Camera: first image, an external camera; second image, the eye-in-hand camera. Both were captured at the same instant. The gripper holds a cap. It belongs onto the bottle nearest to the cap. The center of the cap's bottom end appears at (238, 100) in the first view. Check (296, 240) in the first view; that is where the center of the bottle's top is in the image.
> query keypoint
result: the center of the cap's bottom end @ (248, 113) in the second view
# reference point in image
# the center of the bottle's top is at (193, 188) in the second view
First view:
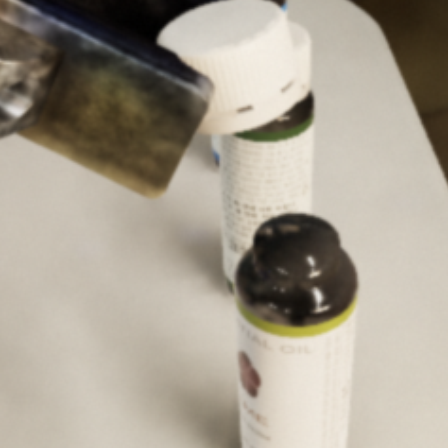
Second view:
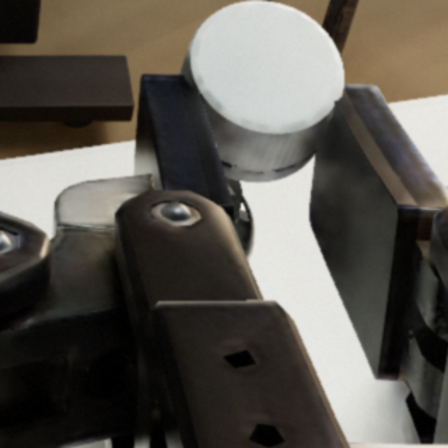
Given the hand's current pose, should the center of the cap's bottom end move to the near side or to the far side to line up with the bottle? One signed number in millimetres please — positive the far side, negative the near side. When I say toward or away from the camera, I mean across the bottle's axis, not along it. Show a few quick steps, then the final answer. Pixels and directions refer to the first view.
The first view: leading end at (238, 100), bottle at (296, 240)
The second view: leading end at (248, 113), bottle at (193, 188)
Let g be the gap along the axis, d the offset away from the first view's camera, and s the offset to the right in the first view
s ≈ -10.1 mm
In the first view it looks 22.6 mm out along the axis: 0.76 g + 0.65 d + 0.03 s = 22.6
In the second view it looks 4.8 mm across the axis (right is positive): -0.92 d - 0.4 s = 4.8
Solving: g = 30.8 mm, d = -0.8 mm
Answer: 0.8

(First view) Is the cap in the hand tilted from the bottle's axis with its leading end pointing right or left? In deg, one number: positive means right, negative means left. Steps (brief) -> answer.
Leading end at (238, 100)
10 mm back along its center line: (224, 45)
If it were straight, that would be at (237, 46)
The difference has a component of 13.4 px left
At about 6.31 px/mm, that's 13.4 / 6.31 = 2.1 mm
Its rear end leans asin(2.1 / 10) = 12° that way, so its leading end points right
Answer: 12

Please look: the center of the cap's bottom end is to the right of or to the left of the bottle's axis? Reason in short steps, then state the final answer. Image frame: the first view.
Leading end at (238, 100), bottle at (296, 240)
Gap along the axis ≈ 30.6 mm
Pushed straight on, it lands at (241, 243)
Its miss has a component of 55.3 px left
Scale that way ≈ 5.45 px/mm
Offset = 55.3 / 5.45 = 10.1 mm
Answer: Left

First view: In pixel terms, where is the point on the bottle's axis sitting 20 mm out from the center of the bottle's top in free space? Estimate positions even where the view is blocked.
(298, 150)

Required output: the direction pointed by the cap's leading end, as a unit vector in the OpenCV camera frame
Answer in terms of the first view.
[0.15, 0.81, 0.56]

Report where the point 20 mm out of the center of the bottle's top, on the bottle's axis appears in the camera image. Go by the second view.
(213, 108)

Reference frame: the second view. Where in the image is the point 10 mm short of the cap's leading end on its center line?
(261, 78)

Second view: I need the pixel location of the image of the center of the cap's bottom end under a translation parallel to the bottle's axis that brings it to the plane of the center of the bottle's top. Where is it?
(212, 240)
